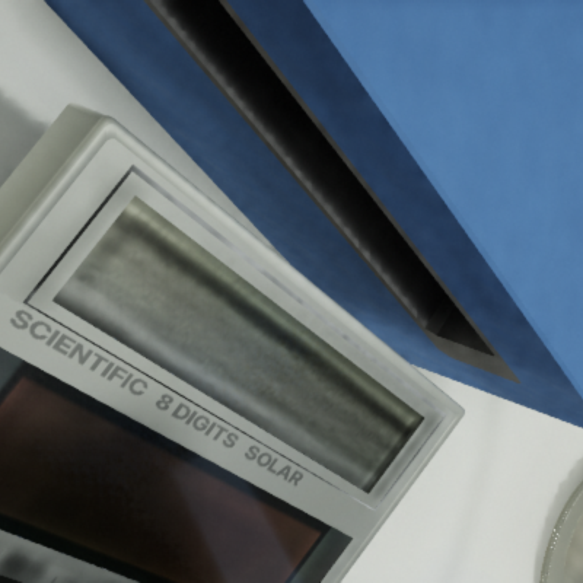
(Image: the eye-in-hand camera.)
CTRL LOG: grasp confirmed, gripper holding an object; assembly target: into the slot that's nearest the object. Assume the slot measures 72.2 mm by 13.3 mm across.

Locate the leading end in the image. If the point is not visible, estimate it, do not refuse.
(303, 278)

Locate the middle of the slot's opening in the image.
(340, 194)

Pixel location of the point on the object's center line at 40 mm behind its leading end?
(99, 544)

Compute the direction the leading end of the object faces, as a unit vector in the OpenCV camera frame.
[0.60, -0.79, 0.08]

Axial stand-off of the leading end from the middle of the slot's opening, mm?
12.2 mm

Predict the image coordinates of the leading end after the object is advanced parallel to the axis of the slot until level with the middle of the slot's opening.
(356, 202)

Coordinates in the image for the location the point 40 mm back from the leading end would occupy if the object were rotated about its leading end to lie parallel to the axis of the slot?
(101, 563)

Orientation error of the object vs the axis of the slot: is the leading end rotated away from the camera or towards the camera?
towards

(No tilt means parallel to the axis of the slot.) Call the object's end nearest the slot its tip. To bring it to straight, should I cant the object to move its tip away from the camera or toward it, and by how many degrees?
Tip away from the camera, 12°

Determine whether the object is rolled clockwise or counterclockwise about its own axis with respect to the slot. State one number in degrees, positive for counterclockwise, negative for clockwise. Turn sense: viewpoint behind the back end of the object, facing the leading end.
-1

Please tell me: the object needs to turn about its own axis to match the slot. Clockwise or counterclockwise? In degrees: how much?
counterclockwise, 1 degree

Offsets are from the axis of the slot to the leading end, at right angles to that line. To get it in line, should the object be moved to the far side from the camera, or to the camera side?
To the far side from the camera, 1.3 mm.

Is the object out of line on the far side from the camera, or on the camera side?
On the camera side, 1.3 mm.

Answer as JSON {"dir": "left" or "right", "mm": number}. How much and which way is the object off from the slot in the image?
{"dir": "right", "mm": 2.3}

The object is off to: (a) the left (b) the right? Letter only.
b

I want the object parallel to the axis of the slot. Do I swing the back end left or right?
right

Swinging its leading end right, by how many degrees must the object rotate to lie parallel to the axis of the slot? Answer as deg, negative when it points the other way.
-2
